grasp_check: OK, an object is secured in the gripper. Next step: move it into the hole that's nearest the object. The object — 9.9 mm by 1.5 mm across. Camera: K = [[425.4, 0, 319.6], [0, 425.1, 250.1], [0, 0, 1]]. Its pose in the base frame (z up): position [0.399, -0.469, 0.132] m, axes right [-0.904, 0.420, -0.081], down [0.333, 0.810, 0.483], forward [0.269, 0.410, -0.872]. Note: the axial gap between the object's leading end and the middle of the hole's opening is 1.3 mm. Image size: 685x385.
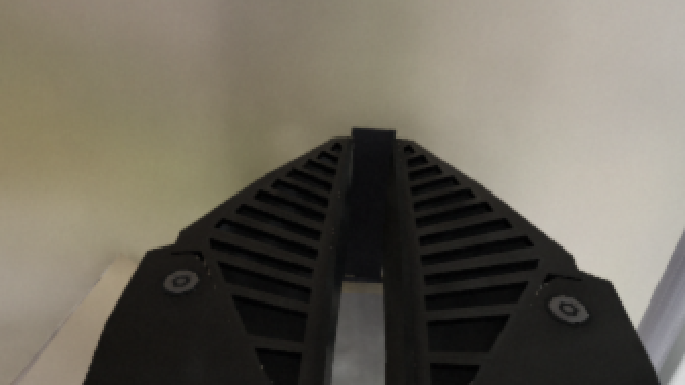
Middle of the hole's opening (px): [361, 279]
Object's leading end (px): [362, 276]
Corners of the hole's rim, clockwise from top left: [341, 276], [382, 278], [382, 283], [341, 281]
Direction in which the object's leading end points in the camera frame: [-0.02, 0.90, 0.43]
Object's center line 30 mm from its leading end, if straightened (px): [369, 165]
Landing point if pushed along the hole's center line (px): [362, 280]
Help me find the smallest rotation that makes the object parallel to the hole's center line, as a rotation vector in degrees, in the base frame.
[-3, 2, 1]
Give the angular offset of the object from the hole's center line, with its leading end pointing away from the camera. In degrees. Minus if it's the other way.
-4
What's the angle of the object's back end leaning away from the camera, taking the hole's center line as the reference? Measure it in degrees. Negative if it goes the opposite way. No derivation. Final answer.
+4
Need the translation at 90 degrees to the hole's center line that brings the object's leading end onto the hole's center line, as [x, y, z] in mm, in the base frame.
[0.2, -0.1, -0.4]
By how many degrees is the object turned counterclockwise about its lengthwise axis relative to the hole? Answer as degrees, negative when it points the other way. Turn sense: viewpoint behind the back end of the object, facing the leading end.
-11
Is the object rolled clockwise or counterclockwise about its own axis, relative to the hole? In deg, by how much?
Clockwise, 11°
